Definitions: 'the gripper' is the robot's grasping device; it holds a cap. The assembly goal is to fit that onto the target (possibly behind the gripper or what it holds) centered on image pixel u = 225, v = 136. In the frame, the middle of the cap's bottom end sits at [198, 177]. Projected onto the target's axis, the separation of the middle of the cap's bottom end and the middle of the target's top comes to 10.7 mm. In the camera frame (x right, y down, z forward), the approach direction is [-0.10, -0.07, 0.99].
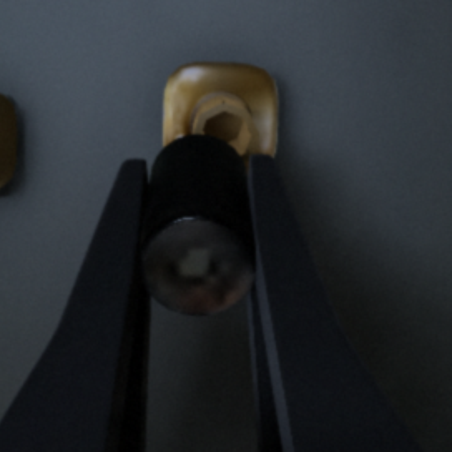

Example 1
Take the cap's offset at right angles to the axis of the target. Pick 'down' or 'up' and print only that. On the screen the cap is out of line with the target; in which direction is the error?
down

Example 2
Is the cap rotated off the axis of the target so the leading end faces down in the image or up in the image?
up

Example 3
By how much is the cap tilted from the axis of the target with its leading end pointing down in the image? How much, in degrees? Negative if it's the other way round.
-14

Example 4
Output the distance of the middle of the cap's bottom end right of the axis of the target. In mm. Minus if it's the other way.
-4.6

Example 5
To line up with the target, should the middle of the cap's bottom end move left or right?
right
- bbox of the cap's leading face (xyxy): [150, 131, 247, 220]
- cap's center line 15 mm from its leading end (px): [198, 218]
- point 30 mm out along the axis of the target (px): [231, 160]
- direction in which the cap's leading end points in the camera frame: [-0.09, -0.31, 0.95]
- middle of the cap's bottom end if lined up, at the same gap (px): [227, 143]
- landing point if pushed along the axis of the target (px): [199, 167]
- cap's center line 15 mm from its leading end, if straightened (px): [198, 194]
